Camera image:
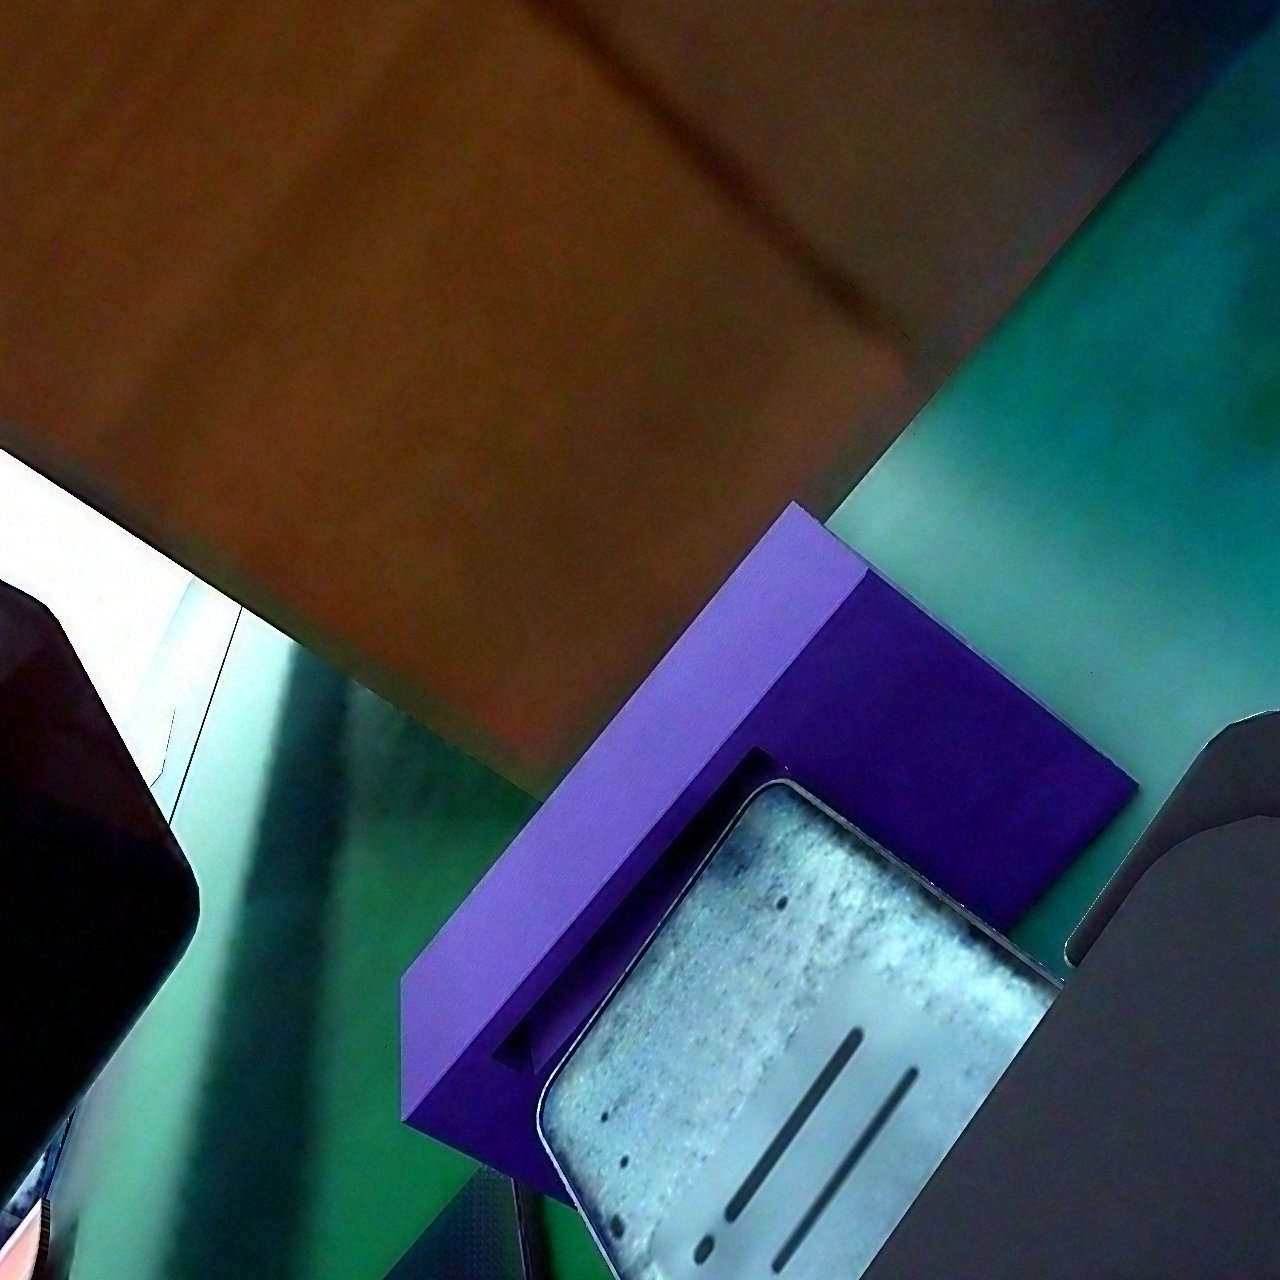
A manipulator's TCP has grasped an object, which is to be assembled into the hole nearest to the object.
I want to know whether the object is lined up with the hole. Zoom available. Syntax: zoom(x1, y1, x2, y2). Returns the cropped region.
zoom(180, 420, 970, 1210)
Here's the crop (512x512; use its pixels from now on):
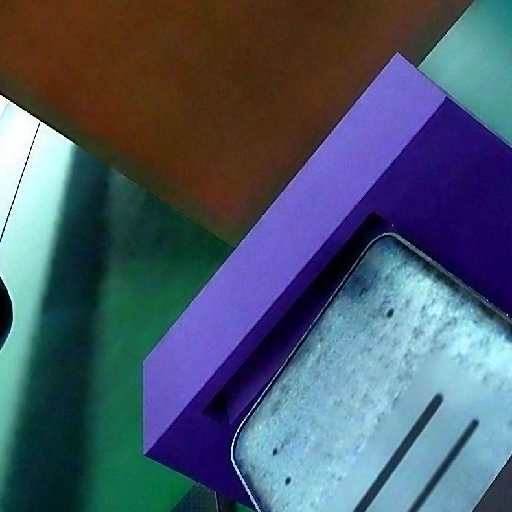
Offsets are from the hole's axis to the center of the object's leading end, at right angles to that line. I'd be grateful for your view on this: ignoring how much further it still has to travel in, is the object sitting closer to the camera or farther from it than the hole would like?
farther
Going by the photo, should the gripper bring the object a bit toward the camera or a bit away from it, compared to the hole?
A bit toward the camera, 1.1 mm.
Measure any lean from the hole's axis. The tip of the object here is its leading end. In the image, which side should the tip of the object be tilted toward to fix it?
Right
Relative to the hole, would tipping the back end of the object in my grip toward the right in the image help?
No
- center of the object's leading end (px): (312,340)
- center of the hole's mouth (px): (297,322)
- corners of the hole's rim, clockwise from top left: (372,210), (398,229), (228,427), (200,412)
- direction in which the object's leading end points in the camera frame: [-0.39, -0.27, 0.88]
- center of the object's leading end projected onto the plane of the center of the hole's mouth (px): (306,323)
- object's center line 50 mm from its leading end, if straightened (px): (353,464)
